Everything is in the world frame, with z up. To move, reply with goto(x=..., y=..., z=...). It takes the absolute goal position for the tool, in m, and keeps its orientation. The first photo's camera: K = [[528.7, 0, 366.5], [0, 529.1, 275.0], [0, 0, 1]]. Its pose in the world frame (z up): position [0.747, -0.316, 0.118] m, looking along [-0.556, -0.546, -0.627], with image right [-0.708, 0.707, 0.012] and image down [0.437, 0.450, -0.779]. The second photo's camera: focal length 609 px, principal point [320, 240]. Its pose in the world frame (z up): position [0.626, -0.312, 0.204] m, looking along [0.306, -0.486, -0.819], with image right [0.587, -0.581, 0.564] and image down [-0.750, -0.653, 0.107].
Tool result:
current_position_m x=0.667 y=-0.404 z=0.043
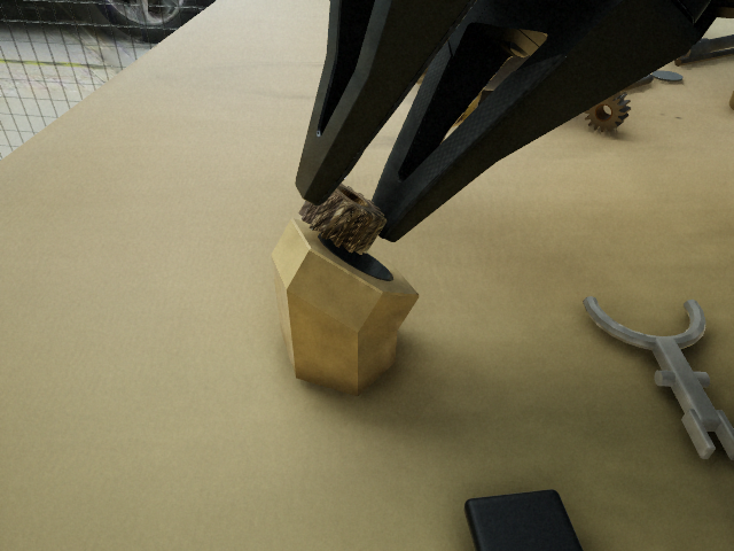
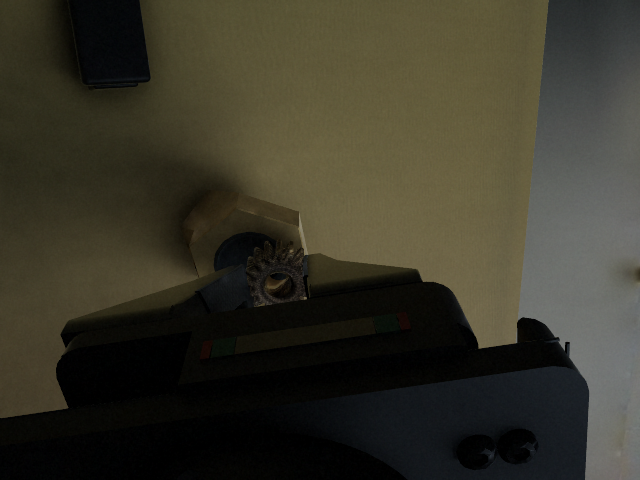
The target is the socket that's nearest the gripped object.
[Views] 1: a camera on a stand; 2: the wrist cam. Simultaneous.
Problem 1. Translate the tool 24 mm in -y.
goto(x=0.667, y=-0.428, z=0.043)
